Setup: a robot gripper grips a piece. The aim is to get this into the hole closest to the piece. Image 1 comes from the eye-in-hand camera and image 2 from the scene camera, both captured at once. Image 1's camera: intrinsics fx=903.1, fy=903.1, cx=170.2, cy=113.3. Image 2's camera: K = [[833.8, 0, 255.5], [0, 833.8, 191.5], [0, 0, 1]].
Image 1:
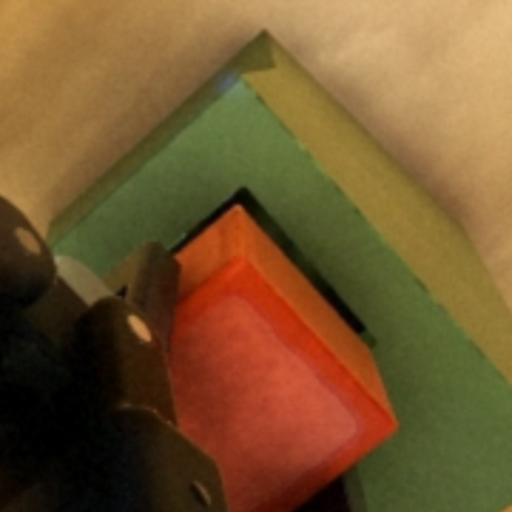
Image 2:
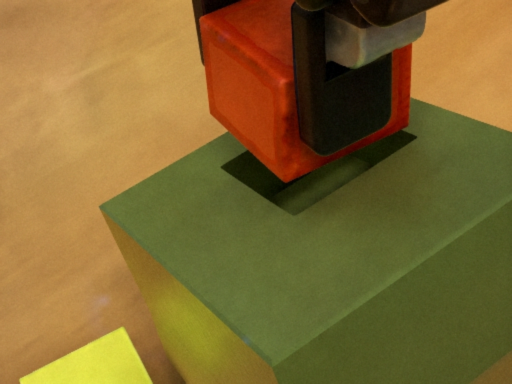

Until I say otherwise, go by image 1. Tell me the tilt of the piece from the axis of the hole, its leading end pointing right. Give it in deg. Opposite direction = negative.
-14
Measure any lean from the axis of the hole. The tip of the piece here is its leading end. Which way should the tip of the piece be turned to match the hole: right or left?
Right
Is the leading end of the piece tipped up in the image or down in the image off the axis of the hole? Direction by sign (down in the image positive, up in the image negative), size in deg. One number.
-5
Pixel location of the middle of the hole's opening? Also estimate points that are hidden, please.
(234, 324)
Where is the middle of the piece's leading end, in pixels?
(225, 340)
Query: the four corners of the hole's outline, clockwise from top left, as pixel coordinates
(100, 306), (243, 183), (380, 344), (225, 460)
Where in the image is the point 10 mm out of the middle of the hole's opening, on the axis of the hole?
(222, 340)
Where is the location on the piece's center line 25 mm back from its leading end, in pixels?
(229, 405)
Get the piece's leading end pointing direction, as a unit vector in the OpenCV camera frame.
[0.04, -0.16, 0.99]
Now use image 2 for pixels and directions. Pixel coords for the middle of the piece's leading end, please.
(305, 121)
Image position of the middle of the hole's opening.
(313, 153)
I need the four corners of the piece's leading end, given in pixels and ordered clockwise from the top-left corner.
(206, 115), (323, 67), (410, 127), (285, 185)
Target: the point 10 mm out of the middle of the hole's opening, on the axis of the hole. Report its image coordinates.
(303, 120)
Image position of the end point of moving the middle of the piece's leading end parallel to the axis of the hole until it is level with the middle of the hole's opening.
(315, 152)
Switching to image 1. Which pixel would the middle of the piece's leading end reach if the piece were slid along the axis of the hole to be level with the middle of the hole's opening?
(237, 324)
